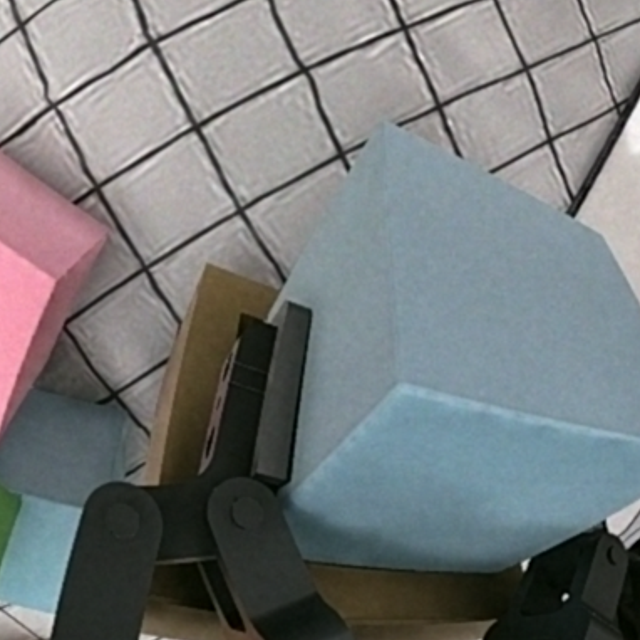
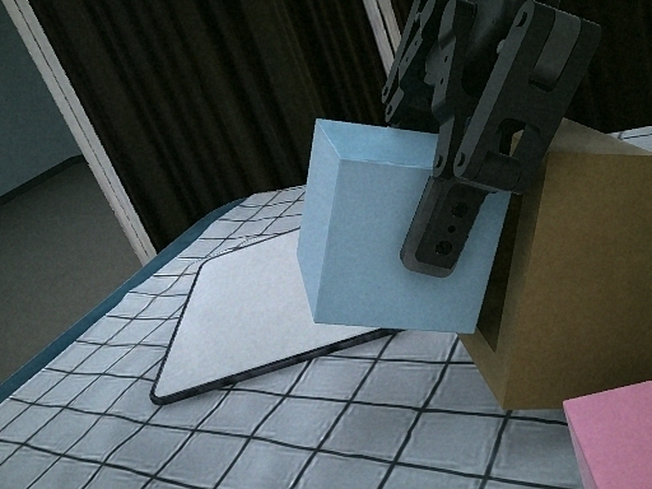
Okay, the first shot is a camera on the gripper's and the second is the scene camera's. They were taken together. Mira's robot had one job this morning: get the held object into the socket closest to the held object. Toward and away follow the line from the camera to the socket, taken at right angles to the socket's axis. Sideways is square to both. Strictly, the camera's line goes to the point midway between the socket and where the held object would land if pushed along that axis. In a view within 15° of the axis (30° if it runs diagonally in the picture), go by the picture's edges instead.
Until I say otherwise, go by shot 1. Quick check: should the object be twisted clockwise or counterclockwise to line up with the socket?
counterclockwise
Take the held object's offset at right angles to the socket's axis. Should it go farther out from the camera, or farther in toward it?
Farther out from the camera, 1 mm.
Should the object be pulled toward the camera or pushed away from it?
pushed
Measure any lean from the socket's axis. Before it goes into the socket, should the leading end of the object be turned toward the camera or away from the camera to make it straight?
toward
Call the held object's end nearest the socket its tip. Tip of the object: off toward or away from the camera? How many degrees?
Away, 5°
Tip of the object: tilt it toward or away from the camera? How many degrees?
Toward, 5°
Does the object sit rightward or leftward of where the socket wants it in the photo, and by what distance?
Rightward, 5 mm
